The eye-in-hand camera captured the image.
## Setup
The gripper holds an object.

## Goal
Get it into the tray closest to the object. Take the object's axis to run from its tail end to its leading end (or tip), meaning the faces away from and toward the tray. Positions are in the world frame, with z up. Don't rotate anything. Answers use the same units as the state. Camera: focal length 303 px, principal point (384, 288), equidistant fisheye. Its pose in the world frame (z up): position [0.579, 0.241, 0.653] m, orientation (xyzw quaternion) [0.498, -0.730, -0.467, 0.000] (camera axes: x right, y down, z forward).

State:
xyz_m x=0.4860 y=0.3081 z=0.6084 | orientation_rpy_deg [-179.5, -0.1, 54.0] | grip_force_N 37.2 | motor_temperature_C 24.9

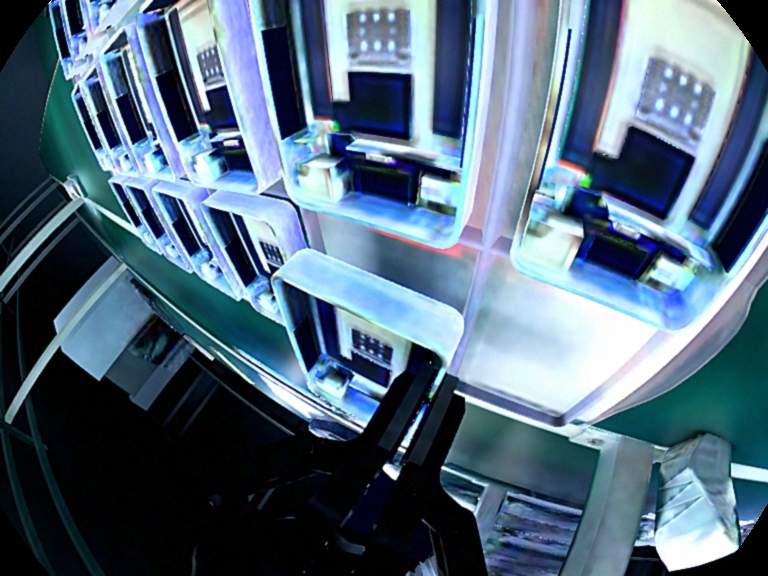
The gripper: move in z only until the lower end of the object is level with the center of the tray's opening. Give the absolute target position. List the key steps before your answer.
Now at x=0.4860 y=0.3081 z=0.6084
Move by x=0.0000 y=0.0000 z=-0.0261
x: 0.4860 + 0.0000 = 0.4860
y: 0.3081 + 0.0000 = 0.3081
z: 0.6084 - 0.0261 = 0.5823
Answer: x=0.4860 y=0.3081 z=0.5823
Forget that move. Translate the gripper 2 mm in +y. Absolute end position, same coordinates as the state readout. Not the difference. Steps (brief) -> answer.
Now at x=0.4860 y=0.3081 z=0.6084
Move by x=0.0000 y=0.0020 z=0.0000
x: 0.4860 + 0.0000 = 0.4860
y: 0.3081 + 0.0020 = 0.3101
z: 0.6084 + 0.0000 = 0.6084
Answer: x=0.4860 y=0.3101 z=0.6084
